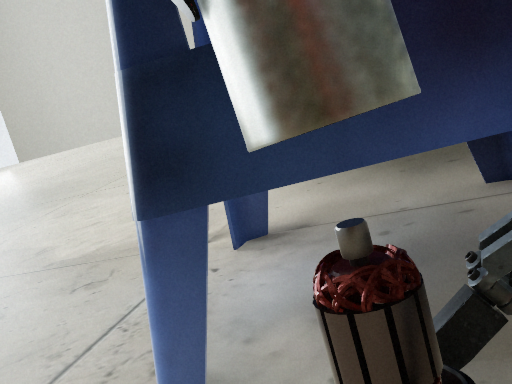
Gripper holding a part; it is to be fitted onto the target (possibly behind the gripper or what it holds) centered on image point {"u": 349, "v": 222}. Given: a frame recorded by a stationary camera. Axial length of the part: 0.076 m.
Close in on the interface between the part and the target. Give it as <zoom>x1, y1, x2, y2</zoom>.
<zoom>220, 0, 510, 290</zoom>
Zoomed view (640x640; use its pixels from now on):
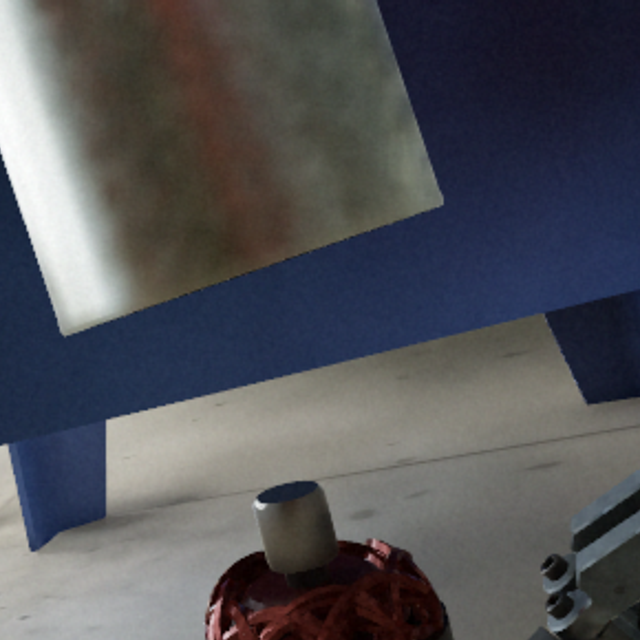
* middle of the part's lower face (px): [249, 272]
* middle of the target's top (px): [286, 491]
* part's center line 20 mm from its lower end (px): [206, 144]
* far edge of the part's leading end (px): [250, 272]
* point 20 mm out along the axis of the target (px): [256, 371]
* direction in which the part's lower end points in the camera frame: [0.33, 0.94, 0.06]
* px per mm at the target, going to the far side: 1.8
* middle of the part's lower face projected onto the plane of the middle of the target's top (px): [305, 495]

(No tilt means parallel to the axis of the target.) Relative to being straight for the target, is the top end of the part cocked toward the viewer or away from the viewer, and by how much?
Away from the viewer, 7°

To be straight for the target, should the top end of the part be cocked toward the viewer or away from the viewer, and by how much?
Toward the viewer, 7°

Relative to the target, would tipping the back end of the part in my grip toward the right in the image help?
Yes

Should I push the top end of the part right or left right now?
Right

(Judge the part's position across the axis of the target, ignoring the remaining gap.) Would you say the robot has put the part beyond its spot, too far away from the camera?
No

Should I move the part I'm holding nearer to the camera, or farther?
I should move it farther.
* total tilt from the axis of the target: 8 degrees
